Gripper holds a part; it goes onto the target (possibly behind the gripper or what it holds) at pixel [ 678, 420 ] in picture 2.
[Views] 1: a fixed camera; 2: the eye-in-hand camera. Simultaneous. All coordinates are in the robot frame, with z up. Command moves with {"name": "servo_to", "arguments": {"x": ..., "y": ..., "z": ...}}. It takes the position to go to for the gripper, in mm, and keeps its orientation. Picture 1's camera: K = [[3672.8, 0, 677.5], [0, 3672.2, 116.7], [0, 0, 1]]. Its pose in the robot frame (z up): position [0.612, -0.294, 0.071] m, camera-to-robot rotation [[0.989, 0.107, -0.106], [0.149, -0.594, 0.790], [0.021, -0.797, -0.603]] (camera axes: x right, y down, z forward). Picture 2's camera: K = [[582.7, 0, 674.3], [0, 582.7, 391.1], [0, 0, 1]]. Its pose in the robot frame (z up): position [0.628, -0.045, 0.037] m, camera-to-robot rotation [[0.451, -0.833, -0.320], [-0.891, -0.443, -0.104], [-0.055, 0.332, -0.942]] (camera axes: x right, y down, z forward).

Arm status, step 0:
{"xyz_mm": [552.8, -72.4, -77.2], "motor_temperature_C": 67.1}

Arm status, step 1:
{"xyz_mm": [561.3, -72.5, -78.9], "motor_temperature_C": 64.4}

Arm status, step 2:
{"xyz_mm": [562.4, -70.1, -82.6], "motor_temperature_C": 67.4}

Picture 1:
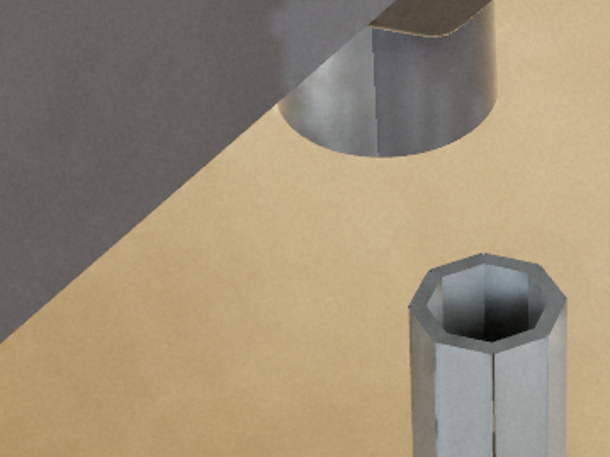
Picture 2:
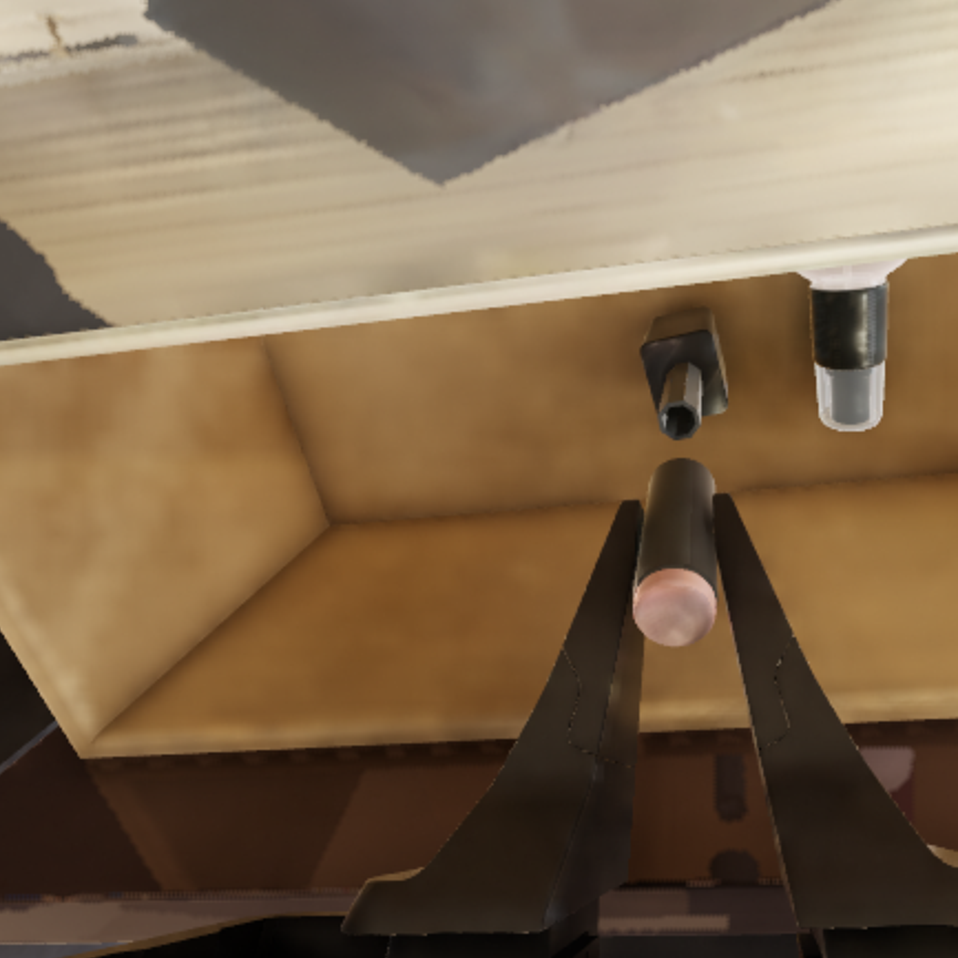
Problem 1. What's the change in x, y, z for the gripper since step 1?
[1.1, 2.4, -3.7]
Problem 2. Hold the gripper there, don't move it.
{"name": "servo_to", "arguments": {"x": 562.4, "y": -70.1, "z": -82.6}}
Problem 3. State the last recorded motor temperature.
67.4 C
